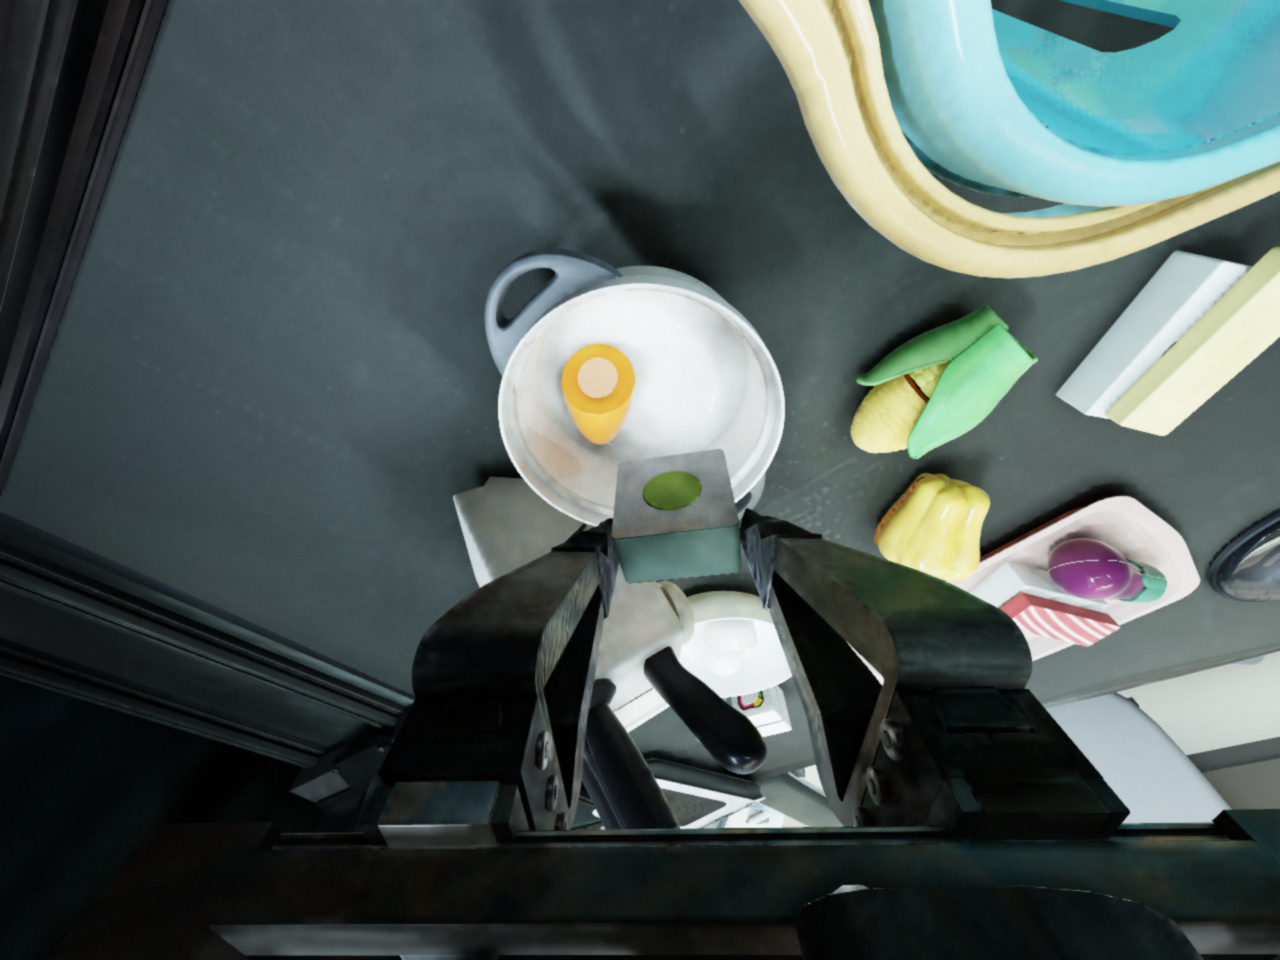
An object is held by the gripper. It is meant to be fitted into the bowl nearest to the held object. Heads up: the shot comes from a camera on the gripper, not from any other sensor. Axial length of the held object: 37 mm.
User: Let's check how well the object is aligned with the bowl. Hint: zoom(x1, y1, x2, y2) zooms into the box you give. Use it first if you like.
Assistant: zoom(480, 120, 1030, 670)
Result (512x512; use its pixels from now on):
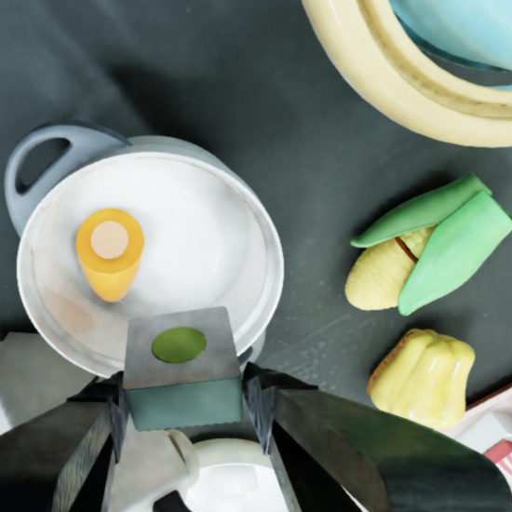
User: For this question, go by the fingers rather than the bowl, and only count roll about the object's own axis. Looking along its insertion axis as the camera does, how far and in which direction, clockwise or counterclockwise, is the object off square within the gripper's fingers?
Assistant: It's 8° counterclockwise off square in the fingers.
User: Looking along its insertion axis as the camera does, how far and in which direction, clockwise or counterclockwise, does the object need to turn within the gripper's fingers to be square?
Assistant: It needs to turn 8° clockwise in the fingers.
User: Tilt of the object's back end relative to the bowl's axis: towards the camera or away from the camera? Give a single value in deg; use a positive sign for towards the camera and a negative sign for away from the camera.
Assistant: -1
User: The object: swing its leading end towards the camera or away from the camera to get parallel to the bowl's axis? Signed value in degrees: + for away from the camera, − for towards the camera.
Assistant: 1
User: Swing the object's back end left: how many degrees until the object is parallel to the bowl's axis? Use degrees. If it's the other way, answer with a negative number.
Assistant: 0
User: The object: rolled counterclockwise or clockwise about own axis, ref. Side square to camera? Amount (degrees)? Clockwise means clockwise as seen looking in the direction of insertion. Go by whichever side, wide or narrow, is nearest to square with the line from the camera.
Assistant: 5 degrees counterclockwise
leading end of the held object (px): (180, 333)
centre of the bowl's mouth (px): (150, 290)
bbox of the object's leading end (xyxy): [128, 305, 229, 358]
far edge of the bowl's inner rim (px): (154, 382)
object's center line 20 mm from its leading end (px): (182, 369)
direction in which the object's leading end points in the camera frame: [0.02, -0.63, 0.78]
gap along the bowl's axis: 29.5 mm
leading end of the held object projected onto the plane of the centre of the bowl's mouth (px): (177, 292)
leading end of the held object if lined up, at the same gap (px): (149, 331)
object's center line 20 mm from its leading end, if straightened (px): (183, 368)
